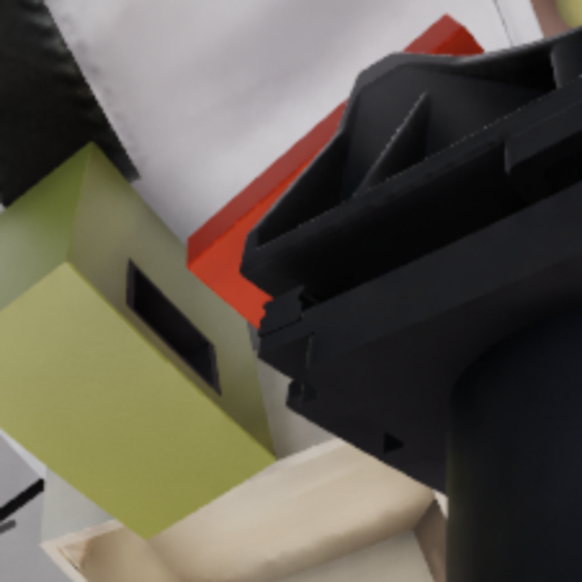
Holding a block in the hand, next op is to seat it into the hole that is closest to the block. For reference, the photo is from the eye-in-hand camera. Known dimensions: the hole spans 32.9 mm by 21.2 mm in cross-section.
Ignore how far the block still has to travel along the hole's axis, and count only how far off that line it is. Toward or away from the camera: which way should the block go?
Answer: Away from the camera
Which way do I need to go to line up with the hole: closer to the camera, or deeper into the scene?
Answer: Deeper into the scene.
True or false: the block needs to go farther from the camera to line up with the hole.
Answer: True
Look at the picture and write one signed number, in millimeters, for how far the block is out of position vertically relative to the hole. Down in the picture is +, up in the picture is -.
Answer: -1.6 mm
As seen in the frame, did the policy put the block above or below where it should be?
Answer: Above
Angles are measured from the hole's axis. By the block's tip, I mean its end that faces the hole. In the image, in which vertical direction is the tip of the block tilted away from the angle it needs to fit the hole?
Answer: Down
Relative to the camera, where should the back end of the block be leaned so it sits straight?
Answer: Away from the camera
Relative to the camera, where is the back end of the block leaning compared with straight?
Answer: Toward the camera
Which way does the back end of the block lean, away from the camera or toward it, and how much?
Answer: Toward the camera, 5 degrees.
